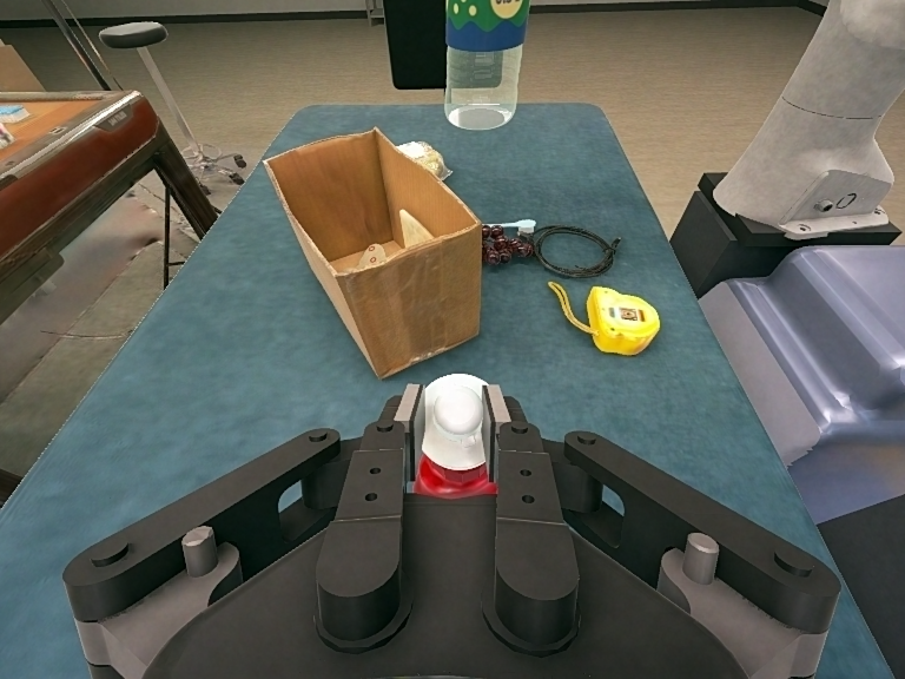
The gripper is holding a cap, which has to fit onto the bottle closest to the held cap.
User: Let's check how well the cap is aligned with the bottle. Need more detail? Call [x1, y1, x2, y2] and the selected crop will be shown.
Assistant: [320, 310, 550, 540]
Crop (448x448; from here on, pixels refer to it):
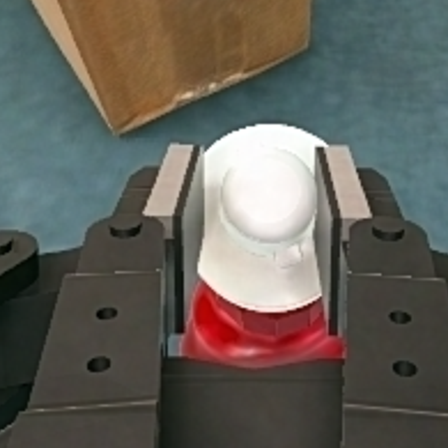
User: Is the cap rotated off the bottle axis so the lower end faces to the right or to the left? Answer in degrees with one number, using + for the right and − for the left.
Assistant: 0
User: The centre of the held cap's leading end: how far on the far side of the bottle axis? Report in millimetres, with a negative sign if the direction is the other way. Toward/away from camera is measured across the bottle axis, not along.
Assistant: -4
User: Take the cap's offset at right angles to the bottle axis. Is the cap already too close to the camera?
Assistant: Yes
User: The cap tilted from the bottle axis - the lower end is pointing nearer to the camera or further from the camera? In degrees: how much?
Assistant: further, 16°
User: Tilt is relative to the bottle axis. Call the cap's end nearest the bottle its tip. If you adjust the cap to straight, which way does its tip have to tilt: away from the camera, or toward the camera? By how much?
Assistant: Toward the camera, 16 degrees
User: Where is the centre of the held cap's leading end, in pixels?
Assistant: (270, 222)
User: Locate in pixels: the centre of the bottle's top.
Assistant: (272, 255)
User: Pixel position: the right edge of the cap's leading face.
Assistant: (356, 220)
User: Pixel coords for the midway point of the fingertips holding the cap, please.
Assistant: (258, 201)
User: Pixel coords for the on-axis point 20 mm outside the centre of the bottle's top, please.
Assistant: (272, 222)
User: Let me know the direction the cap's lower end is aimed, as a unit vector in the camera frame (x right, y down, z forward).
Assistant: [0.03, 0.39, 0.92]
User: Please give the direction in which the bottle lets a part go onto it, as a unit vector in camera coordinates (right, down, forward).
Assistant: [0.03, 0.63, 0.78]
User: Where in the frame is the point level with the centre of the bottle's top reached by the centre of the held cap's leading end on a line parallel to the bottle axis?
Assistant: (272, 268)
